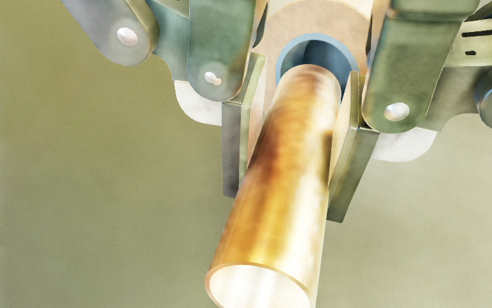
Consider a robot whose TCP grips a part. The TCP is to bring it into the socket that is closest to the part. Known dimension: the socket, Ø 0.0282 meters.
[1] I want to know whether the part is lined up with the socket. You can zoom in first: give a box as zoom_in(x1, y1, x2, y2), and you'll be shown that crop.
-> zoom_in(80, 0, 380, 300)
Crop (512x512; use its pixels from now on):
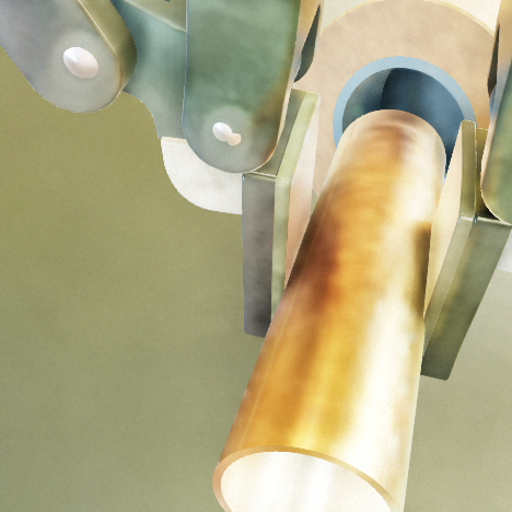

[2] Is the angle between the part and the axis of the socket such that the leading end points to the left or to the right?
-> Left

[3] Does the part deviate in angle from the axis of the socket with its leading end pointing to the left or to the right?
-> Left

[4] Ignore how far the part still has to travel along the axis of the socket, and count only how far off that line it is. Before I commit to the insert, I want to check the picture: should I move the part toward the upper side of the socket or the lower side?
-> Move it toward the upper side in the picture.

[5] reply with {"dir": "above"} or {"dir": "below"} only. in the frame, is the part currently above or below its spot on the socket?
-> {"dir": "below"}

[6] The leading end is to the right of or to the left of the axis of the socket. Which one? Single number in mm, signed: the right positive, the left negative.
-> 0

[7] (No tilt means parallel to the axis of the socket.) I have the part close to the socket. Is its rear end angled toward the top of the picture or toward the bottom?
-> Bottom
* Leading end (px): [390, 159]
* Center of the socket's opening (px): [401, 135]
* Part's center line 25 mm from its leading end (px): [373, 227]
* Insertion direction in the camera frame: [0.51, -0.43, 0.74]
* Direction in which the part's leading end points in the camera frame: [0.24, -0.61, 0.75]
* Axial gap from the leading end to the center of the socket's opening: 4 mm
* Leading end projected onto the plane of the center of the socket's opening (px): [397, 153]
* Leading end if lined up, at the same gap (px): [393, 140]
